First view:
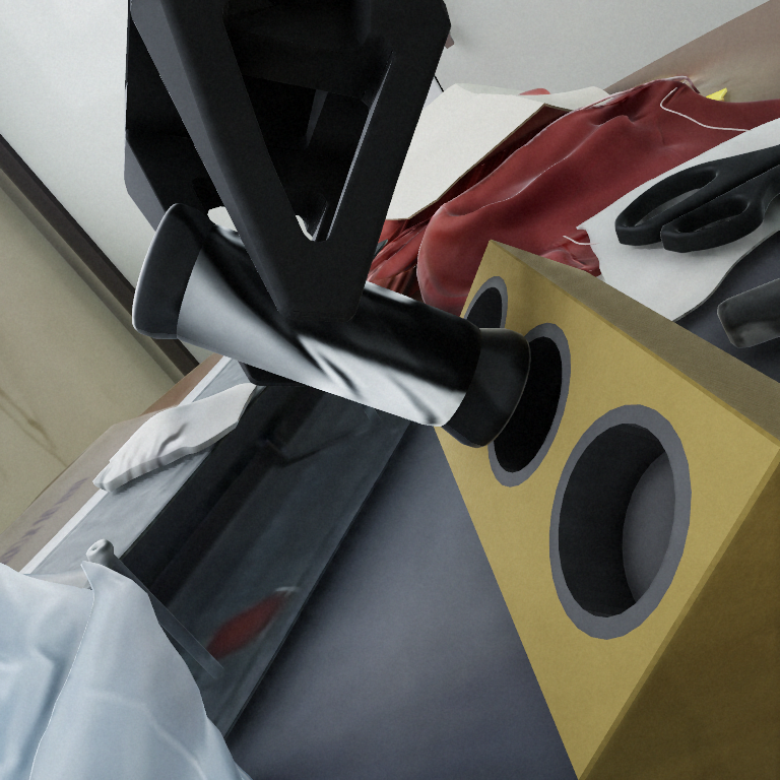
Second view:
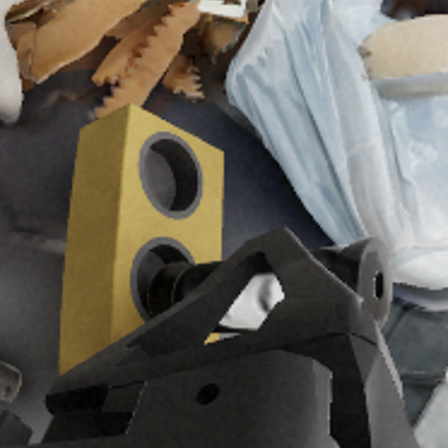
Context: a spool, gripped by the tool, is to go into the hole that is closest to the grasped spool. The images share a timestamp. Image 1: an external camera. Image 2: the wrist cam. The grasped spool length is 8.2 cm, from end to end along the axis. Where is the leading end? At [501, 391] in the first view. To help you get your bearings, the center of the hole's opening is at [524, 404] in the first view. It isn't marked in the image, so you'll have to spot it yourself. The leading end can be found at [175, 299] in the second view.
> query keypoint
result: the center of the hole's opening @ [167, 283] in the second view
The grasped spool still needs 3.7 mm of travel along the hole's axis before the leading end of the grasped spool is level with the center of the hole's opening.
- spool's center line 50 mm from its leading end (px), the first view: [301, 318]
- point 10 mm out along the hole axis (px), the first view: [485, 393]
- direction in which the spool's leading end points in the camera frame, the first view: [0.92, 0.32, 0.24]
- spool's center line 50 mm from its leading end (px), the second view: [284, 293]
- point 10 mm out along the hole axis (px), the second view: [186, 281]
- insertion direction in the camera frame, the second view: [-0.79, 0.07, 0.61]
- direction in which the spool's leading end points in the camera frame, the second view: [-0.74, 0.07, 0.67]
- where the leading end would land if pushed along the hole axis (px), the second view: [168, 300]
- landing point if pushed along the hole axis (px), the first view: [515, 395]
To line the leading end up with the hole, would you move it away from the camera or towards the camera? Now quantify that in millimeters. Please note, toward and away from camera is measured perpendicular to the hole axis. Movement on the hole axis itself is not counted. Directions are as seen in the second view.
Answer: 0 mm
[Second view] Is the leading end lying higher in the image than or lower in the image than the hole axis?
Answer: lower
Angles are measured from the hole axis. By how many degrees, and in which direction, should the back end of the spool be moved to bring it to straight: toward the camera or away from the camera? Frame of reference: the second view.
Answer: 4°, away from the camera
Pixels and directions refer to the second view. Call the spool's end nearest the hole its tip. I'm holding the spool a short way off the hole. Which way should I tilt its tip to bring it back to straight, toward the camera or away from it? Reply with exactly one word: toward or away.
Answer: toward
